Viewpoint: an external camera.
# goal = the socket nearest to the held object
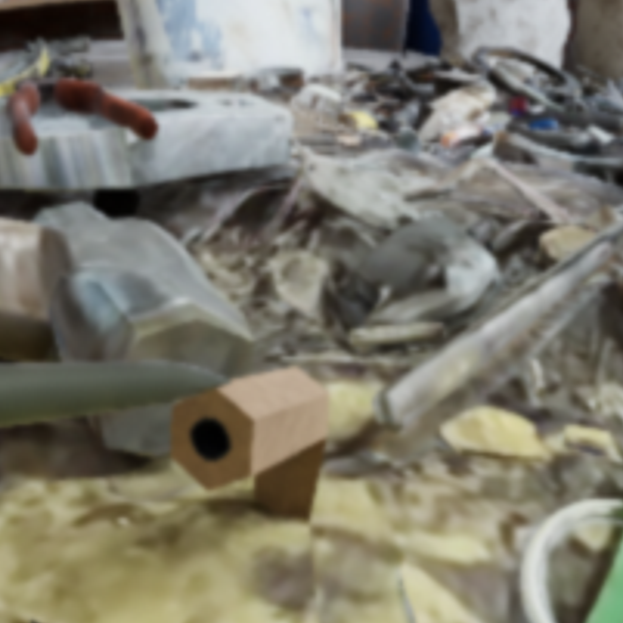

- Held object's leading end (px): [217, 378]
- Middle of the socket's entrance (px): [210, 439]
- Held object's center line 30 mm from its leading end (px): [68, 390]
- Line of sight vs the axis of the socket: 35°
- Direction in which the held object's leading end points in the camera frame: [0.45, -0.02, 0.89]
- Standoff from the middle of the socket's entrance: 0.006 m
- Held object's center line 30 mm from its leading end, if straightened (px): [40, 411]
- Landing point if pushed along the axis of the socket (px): [240, 373]
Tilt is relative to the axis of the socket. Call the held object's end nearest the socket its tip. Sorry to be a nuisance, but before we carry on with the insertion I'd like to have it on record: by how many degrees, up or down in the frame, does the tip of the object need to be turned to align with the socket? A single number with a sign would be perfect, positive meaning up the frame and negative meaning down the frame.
+2°
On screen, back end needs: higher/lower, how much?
Lower, 2°
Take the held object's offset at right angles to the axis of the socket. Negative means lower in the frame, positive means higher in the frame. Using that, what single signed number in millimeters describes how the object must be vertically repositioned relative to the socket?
-8 mm
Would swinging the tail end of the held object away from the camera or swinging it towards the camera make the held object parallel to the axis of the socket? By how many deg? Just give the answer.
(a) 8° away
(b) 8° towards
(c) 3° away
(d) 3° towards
a
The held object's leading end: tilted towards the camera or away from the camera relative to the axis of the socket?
Away
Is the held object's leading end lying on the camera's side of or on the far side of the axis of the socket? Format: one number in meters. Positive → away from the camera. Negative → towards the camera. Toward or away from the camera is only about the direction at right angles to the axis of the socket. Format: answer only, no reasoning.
-0.008
